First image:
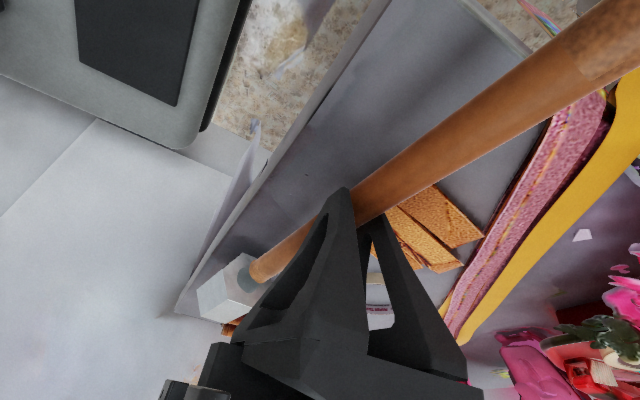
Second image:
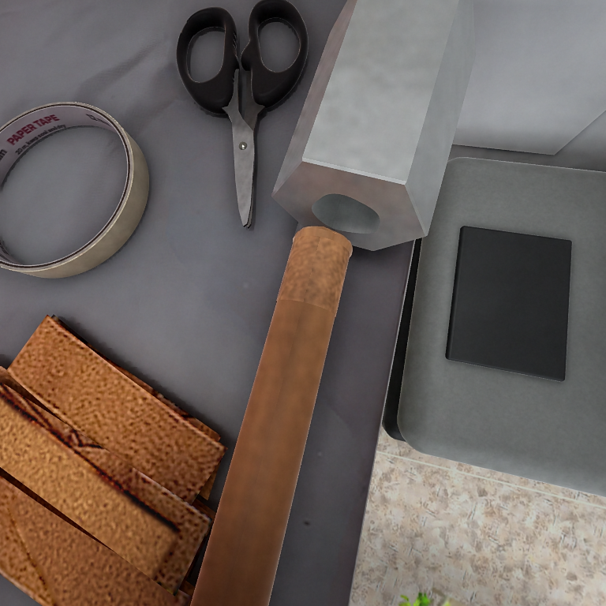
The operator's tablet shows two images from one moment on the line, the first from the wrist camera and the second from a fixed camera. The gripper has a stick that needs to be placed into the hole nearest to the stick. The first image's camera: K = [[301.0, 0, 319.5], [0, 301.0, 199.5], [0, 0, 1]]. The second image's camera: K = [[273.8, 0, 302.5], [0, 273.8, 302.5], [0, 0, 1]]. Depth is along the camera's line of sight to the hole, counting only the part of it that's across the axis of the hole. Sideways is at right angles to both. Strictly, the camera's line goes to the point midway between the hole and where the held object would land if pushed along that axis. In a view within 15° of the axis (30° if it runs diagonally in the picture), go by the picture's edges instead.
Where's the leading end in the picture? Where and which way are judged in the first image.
(259, 271)
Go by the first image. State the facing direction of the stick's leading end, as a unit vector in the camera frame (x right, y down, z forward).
[-0.52, 0.42, 0.74]
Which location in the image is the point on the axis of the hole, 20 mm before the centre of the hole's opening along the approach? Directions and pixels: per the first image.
(260, 272)
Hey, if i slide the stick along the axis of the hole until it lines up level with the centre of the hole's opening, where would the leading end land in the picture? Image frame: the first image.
(256, 273)
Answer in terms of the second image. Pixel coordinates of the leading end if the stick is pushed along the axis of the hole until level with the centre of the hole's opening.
(328, 223)
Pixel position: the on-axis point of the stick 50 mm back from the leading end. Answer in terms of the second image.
(281, 404)
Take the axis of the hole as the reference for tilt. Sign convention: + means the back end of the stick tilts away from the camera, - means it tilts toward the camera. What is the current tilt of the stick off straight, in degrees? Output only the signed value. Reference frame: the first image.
-6
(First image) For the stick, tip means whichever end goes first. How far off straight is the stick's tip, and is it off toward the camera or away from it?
6°, away from the camera
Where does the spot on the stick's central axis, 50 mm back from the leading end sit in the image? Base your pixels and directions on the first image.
(287, 253)
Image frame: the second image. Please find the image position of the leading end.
(323, 240)
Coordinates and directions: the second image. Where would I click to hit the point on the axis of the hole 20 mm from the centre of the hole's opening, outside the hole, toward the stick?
(325, 281)
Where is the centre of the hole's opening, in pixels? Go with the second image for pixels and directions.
(345, 216)
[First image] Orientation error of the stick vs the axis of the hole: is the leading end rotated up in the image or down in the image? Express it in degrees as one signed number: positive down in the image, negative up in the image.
0
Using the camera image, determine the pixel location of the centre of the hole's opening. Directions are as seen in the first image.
(248, 279)
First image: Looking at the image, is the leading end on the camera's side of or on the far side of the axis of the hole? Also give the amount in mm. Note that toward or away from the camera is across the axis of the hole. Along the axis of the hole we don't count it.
Far side, 9 mm
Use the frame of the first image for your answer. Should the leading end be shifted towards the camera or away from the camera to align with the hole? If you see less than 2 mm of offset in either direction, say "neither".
Towards
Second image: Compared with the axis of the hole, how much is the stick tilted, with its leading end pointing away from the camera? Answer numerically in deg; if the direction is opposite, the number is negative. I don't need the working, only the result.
5
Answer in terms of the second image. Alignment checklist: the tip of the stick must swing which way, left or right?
right
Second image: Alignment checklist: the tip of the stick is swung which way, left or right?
left
